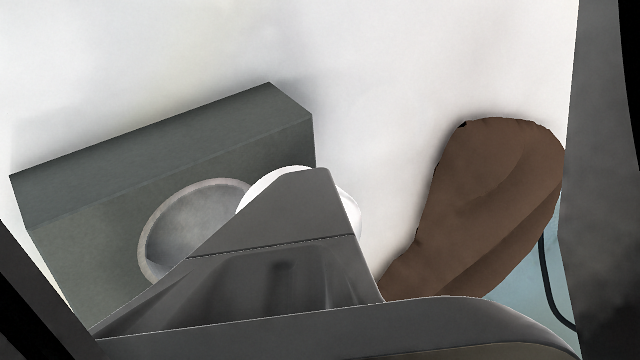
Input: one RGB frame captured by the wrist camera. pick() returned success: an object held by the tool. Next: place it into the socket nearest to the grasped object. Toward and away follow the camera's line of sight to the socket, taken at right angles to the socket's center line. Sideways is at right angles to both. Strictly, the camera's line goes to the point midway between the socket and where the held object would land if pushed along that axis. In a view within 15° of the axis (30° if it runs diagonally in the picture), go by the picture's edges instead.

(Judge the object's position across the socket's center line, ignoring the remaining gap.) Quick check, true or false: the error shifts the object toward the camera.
True

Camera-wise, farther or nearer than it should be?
Nearer

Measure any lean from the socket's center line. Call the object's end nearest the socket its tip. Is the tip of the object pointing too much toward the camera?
No

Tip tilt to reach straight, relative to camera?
5.2° toward the camera.

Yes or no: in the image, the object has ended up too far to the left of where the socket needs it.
No

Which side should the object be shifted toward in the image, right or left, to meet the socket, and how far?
Left, 19.0 mm
